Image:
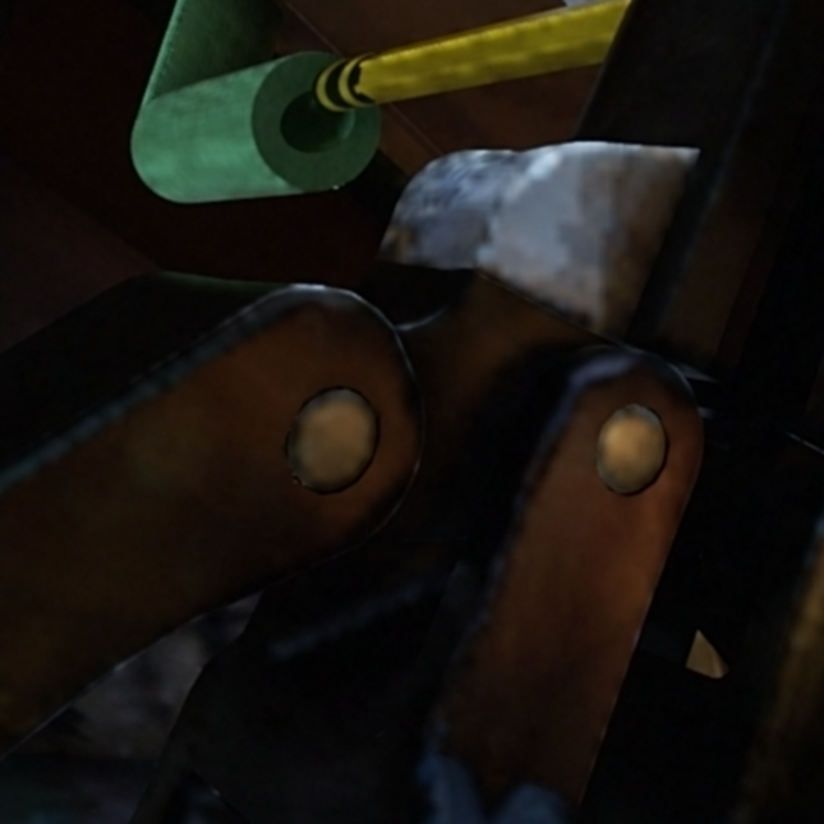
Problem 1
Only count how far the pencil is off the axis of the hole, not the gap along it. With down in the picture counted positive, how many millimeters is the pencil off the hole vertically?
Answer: -3.6 mm
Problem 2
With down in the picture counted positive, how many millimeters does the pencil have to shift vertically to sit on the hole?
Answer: 3.6 mm
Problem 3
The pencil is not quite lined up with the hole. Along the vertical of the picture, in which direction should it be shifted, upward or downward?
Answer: Downward
